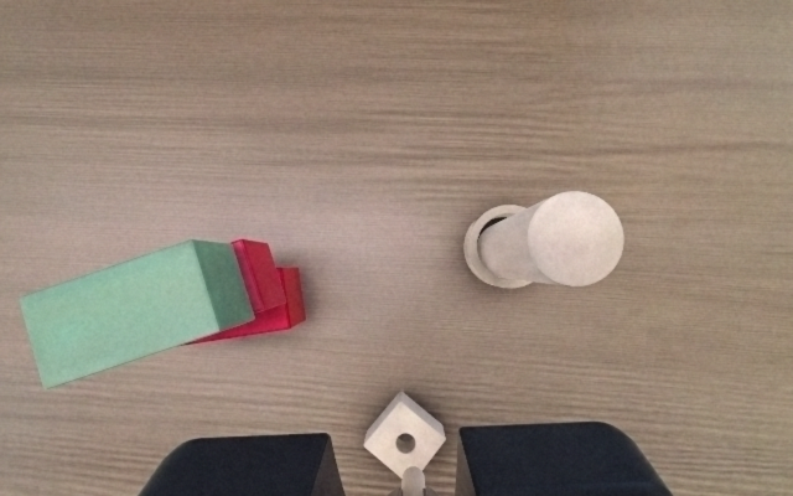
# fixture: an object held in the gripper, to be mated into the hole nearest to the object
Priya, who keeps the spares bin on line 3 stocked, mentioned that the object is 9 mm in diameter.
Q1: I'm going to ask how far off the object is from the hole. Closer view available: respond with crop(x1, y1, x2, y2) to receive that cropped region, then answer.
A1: crop(340, 366, 470, 496)
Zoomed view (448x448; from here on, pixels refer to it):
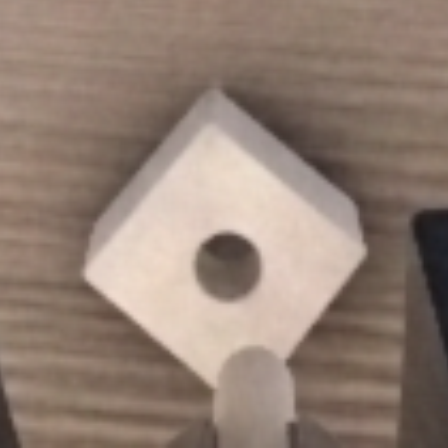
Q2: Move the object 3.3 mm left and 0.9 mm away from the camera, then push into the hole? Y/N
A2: No. Tilt the object's back end 9° away from the camera, pivoting on its leading end. Then make that move, and slide it straight in.
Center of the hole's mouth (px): [228, 268]
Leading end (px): [254, 386]
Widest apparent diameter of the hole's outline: 69 px
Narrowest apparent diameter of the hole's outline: 66 px
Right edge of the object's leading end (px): [292, 387]
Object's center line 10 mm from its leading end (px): [254, 420]
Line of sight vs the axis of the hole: 24°
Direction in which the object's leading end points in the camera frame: [0.04, 0.20, 0.98]
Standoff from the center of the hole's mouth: 32.9 mm
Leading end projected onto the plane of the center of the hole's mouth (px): [251, 262]
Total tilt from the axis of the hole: 9°
